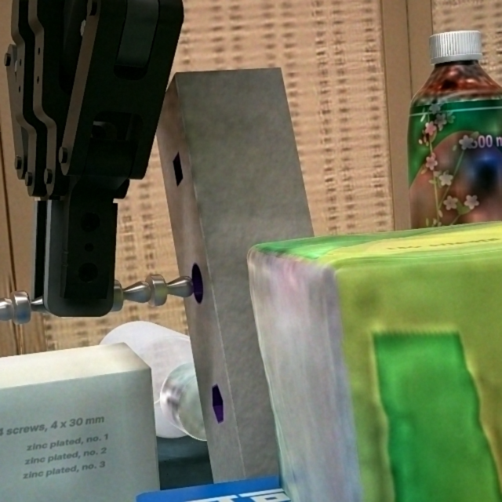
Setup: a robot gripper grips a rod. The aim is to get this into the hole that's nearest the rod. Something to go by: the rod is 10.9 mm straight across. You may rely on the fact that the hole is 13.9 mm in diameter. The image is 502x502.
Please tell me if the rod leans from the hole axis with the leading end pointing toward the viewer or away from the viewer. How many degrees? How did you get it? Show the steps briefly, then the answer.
If it were straight, the rod would be seen about 75° from end-on
It's seen about 69° from end-on
Its tail end leans 75 - 69 = 6° toward the viewer, so its leading end points away from the viewer
Answer: 6° away
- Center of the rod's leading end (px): (191, 285)
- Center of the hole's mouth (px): (197, 283)
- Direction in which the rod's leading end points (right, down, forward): [0.90, -0.10, 0.41]
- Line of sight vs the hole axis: 75°
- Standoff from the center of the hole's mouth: 2.3 mm
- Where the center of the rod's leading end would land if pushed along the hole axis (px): (197, 285)
